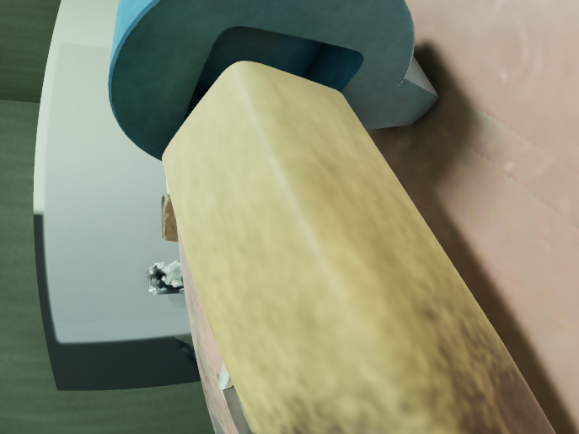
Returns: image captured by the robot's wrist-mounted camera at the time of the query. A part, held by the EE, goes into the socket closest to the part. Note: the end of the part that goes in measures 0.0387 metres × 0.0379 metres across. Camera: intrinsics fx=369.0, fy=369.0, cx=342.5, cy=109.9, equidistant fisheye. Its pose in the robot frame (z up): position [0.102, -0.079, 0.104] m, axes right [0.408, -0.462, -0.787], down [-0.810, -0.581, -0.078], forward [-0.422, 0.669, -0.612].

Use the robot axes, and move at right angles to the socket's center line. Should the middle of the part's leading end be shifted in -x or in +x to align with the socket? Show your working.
Move right ≈ 6.4 mm, along [0.51, -0.14, -0.85]
Move away from the camera ≈ -1.6 mm, along [-0.82, 0.23, -0.53]
x: 6.4 × 0.51 + -1.6 × -0.82 = 4.6 mm
Answer: +x
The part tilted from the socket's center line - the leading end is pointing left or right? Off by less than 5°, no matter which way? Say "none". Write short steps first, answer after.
Leading end at (251, 120)
50 mm back along its center line: (340, 311)
If it were straight, that would be at (311, 321)
The difference has a component of 30.4 px right
At about 5.01 px/mm, that's 30.4 / 5.01 = 6.1 mm
Its back end leans asin(6.1 / 50) = 7° that way, so its leading end points left
Answer: left
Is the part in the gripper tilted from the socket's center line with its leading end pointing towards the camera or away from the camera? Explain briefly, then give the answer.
If it were straight, the part would be seen about 55° from end-on
It's seen about 57° from end-on
Its back end leans 57 - 55 = 2° away from the camera, so its leading end points towards the camera
Answer: towards
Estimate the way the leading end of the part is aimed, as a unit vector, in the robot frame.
[0.23, 0.97, 0.12]
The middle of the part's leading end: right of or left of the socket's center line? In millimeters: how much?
left, 6.4 mm
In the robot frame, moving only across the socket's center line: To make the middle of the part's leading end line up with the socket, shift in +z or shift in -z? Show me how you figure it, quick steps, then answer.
Move right ≈ 6.4 mm, along [0.51, -0.14, -0.85]
Move away from the camera ≈ -1.6 mm, along [-0.82, 0.23, -0.53]
z: 6.4 × -0.85 + -1.6 × -0.53 = -4.6 mm
Answer: -z
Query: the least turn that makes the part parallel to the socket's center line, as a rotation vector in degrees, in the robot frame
[-7, 2, -2]
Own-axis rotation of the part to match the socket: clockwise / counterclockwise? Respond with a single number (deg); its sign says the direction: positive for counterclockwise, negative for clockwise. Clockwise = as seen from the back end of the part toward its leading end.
16
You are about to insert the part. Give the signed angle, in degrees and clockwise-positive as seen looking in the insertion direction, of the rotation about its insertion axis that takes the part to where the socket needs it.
-16°
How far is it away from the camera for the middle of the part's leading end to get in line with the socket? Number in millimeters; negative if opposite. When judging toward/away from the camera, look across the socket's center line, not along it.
-1.6
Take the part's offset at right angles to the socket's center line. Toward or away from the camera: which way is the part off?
Away from the camera
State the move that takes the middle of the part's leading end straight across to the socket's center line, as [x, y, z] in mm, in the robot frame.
[4.6, -1.3, -4.6]
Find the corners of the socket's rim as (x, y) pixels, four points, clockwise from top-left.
(222, 21), (371, 53), (302, 141), (178, 135)
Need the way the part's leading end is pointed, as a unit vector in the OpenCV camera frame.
[-0.45, -0.76, 0.47]
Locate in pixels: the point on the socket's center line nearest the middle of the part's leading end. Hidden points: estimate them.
(275, 109)
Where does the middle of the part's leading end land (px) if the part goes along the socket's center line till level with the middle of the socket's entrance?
(247, 105)
